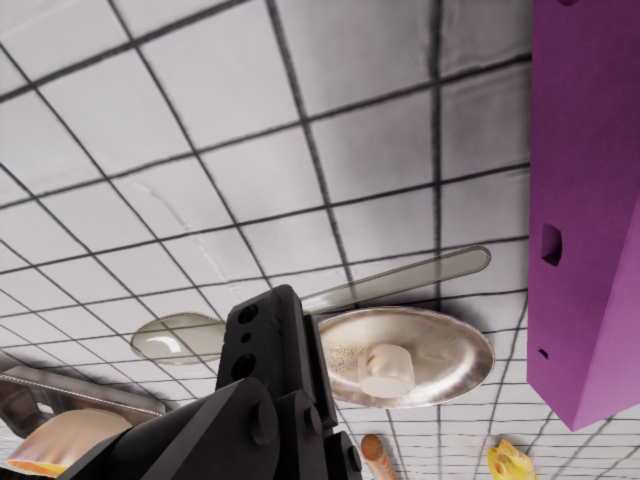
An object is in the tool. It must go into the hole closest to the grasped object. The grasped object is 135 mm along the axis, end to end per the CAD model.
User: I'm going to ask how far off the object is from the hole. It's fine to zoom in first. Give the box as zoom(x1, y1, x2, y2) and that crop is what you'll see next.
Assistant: zoom(380, 180, 620, 420)
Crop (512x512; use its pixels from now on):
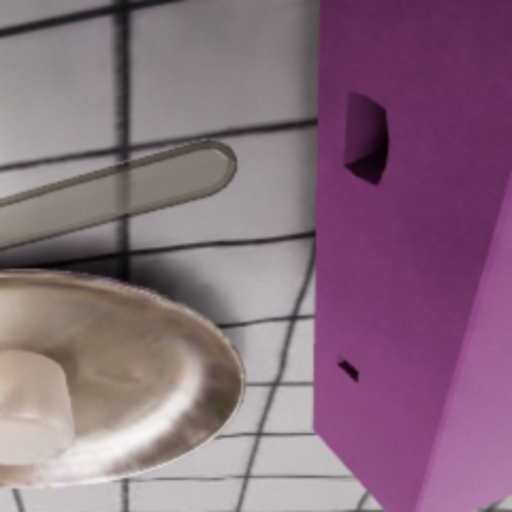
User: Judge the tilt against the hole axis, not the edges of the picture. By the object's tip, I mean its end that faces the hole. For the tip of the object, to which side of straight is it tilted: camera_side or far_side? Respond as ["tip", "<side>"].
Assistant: ["tip", "camera_side"]
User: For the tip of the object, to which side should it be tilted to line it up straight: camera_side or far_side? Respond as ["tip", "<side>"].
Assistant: ["tip", "far_side"]
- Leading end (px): [238, 160]
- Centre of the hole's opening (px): [366, 141]
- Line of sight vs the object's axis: 76 degrees
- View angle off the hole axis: 58 degrees
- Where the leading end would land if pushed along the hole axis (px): [345, 109]
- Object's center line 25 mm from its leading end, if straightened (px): [66, 243]
